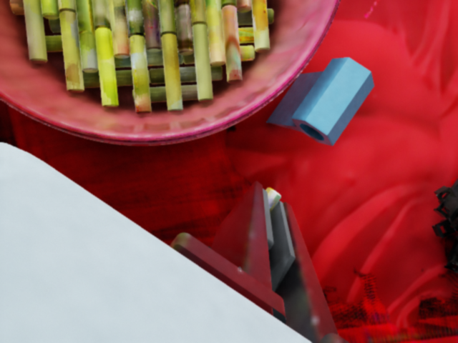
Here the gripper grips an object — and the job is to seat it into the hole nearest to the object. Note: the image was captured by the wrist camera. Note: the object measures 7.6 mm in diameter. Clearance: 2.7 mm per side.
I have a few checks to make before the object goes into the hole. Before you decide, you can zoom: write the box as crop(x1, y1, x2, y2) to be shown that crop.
crop(240, 100, 360, 220)
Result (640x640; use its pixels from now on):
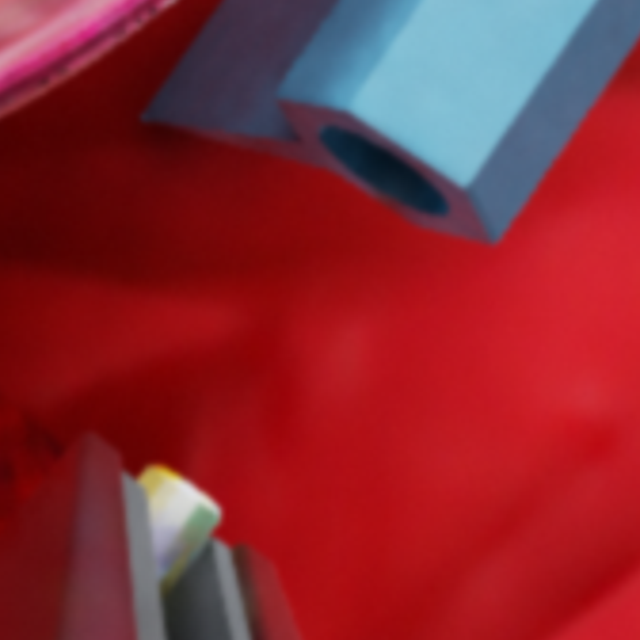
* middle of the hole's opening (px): (383, 171)
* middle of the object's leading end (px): (189, 485)
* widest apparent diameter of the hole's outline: 154 px
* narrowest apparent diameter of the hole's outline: 39 px
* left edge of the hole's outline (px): (317, 128)
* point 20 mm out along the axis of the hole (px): (248, 366)
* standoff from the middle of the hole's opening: 30.8 mm
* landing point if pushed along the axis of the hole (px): (394, 188)
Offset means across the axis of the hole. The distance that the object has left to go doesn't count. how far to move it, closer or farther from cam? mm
closer, 2.7 mm
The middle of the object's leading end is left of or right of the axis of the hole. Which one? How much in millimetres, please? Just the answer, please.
right, 1.6 mm
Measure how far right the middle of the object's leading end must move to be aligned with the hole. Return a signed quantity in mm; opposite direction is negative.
-1.6
